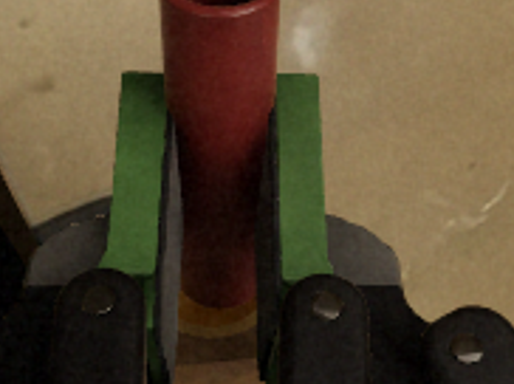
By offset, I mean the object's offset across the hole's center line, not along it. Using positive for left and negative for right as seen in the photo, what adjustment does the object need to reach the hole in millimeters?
+1.6 mm
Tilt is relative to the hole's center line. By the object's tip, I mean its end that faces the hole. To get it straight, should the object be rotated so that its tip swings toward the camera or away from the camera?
Away from the camera
